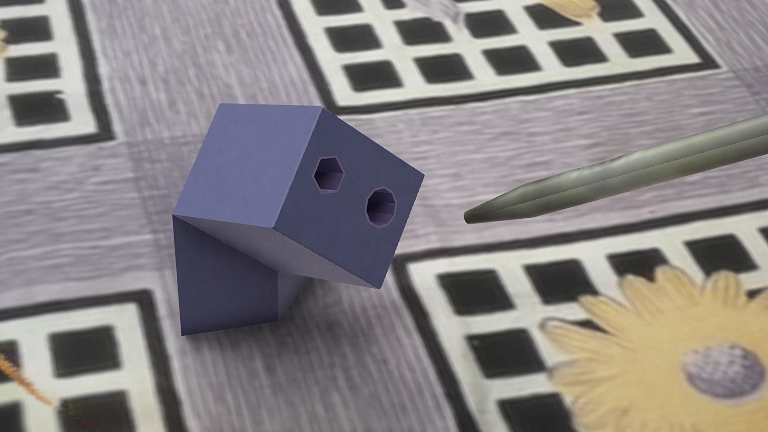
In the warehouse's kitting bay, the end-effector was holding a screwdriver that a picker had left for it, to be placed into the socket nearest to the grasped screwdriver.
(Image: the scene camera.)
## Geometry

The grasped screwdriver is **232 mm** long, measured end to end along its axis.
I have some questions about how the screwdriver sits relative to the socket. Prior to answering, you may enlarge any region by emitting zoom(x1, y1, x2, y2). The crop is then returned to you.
zoom(210, 60, 530, 380)
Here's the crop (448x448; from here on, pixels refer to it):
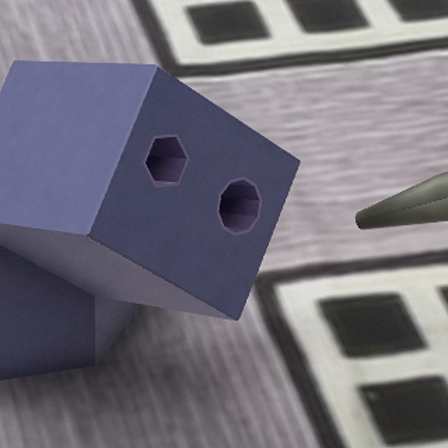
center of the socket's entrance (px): [239, 206]
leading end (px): [361, 220]
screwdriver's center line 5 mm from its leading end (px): [390, 212]
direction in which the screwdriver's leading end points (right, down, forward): [-0.71, 0.21, 0.67]
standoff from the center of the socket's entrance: 27 mm
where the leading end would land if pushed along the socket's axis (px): [226, 205]
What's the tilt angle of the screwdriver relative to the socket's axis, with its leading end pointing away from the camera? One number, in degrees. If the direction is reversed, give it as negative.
-4.5
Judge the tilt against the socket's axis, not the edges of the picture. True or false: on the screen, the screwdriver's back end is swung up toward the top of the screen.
True
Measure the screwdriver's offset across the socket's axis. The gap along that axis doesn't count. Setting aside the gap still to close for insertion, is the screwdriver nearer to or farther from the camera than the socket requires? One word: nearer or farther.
nearer
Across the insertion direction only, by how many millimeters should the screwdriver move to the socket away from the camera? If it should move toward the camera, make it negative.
+2 mm
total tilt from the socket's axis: 17.3°
